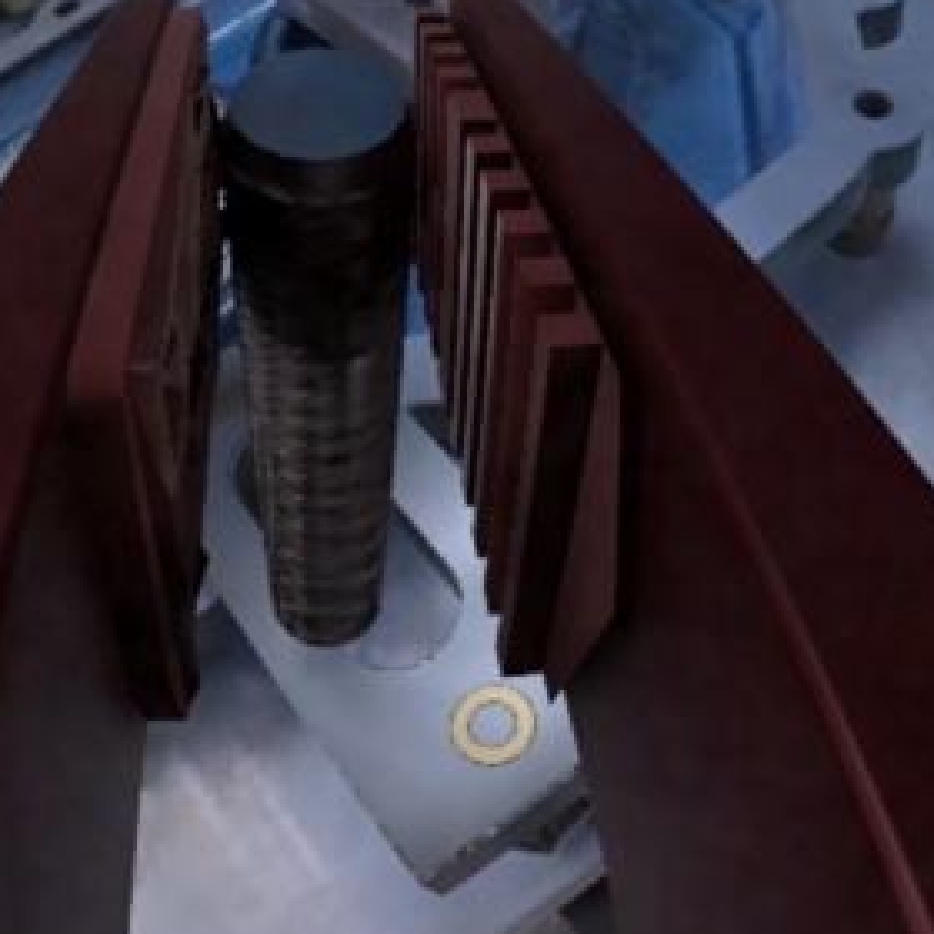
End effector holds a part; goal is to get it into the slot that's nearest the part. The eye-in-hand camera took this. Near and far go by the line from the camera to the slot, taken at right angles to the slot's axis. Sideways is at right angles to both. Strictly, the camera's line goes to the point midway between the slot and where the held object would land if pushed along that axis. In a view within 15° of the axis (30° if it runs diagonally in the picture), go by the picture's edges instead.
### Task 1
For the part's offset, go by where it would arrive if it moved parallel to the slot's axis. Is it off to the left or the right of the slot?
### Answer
left
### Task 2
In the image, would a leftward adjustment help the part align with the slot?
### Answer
No
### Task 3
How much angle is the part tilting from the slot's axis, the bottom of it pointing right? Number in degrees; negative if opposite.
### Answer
-13.1
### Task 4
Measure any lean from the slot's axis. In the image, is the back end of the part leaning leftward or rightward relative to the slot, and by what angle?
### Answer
Rightward, 13.1°
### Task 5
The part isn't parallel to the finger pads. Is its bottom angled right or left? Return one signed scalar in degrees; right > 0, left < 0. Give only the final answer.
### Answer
0.0
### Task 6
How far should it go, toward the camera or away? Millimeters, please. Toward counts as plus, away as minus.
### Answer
-11.7 mm
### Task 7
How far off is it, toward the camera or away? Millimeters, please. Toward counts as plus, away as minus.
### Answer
+11.7 mm
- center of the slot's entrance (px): [341, 534]
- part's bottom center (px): [326, 597]
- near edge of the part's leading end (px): [353, 642]
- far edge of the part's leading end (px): [301, 554]
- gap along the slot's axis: 7.6 mm
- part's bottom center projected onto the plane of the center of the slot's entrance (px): [340, 617]
